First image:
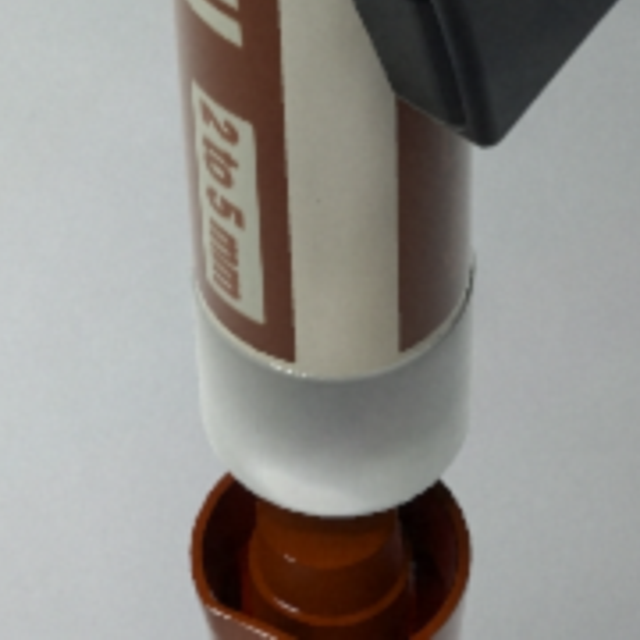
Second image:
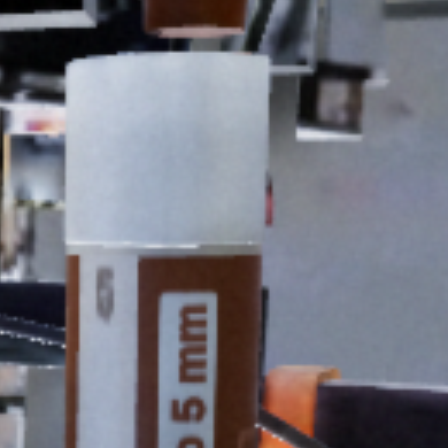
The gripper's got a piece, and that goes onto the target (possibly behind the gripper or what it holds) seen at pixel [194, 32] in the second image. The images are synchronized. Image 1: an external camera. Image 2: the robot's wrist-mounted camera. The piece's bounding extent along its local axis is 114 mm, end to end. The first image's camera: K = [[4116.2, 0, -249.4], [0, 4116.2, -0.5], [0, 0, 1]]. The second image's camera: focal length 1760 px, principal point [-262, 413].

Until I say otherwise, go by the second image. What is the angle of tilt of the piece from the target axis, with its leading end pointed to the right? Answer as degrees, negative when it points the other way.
-1.1
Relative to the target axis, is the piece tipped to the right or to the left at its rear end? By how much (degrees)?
1.1° right
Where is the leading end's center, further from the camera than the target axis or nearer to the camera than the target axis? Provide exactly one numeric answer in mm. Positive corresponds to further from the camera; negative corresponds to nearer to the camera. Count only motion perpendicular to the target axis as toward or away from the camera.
-5.8
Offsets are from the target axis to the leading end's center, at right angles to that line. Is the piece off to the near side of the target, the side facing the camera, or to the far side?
near
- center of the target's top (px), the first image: [327, 507]
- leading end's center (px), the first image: [336, 403]
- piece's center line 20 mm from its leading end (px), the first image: [330, 228]
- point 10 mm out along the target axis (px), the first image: [321, 423]
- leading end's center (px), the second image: [167, 59]
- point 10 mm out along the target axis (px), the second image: [189, 140]
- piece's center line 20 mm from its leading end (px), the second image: [162, 281]
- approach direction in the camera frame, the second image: [0.01, -0.99, -0.11]
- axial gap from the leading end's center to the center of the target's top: 3.0 mm
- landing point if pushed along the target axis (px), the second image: [168, 26]
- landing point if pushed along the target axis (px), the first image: [338, 428]
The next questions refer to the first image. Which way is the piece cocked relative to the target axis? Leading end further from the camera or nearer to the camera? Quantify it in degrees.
0.9° further
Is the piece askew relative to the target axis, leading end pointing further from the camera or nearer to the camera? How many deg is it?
0.9° further
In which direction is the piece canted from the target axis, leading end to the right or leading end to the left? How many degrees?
0.7° left
